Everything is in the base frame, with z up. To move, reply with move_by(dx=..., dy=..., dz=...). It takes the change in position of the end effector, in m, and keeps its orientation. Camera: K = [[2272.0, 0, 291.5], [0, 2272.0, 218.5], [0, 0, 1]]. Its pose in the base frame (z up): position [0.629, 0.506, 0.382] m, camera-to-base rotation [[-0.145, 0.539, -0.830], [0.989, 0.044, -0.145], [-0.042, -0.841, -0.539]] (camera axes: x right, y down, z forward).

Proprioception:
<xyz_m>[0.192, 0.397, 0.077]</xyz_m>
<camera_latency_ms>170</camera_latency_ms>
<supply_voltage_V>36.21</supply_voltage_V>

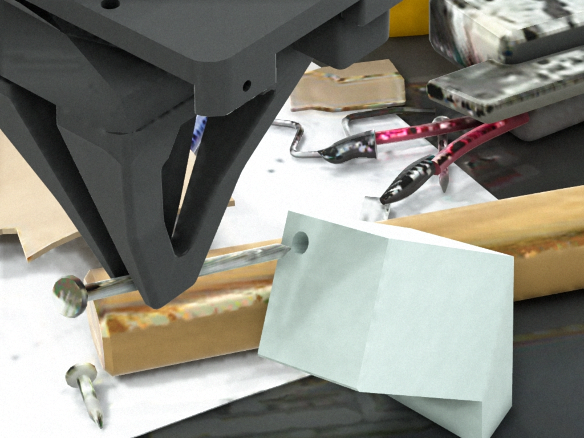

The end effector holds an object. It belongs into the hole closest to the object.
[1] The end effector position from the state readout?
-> [0.192, 0.397, 0.077]

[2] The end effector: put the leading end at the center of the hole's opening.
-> move_by(dx=-0.002, dy=0.002, dz=0.001)

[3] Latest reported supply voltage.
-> 36.21 V
